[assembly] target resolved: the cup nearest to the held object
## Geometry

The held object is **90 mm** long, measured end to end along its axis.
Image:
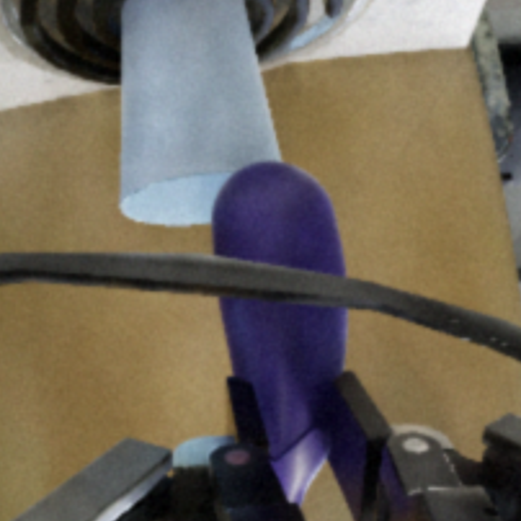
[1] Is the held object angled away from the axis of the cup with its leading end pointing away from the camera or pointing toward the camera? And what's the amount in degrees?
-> 5 deg toward
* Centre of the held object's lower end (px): (264,162)
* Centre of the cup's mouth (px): (204,201)
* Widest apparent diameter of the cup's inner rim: 162 px
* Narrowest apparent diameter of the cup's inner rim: 47 px
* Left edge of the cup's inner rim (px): (124,211)
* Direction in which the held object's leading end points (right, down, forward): [-0.10, -0.99, 0.02]
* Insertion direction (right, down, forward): [-0.09, -0.99, 0.10]
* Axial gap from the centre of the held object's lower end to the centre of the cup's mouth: 1.1 mm
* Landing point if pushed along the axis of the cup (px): (264,158)
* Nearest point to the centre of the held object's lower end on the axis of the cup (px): (205,205)
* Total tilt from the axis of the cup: 5 deg
